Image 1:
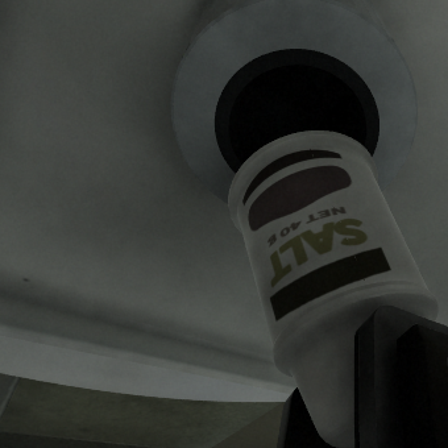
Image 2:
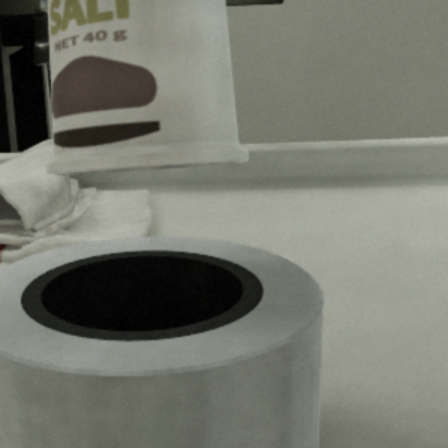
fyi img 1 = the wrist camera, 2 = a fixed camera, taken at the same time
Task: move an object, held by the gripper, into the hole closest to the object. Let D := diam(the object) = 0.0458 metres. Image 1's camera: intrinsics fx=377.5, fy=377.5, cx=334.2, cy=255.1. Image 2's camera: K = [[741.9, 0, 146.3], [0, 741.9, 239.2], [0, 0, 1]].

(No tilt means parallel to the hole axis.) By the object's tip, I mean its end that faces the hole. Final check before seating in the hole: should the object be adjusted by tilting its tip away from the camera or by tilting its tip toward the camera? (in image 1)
It should be adjusted by tilting its tip 6° away from the camera.
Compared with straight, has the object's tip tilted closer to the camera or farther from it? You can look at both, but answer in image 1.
Closer to the camera.
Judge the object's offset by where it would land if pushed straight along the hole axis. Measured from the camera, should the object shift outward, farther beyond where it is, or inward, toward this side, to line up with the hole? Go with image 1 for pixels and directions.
Inward
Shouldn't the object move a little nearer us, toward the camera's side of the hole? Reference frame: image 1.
Yes
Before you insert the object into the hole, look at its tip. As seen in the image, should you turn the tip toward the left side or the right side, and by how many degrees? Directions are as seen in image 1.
The right side, 12 degrees
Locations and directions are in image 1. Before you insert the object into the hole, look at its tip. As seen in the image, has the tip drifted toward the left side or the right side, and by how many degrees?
The left side, 12 degrees
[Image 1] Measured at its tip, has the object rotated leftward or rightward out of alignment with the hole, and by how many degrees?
Leftward, 12°
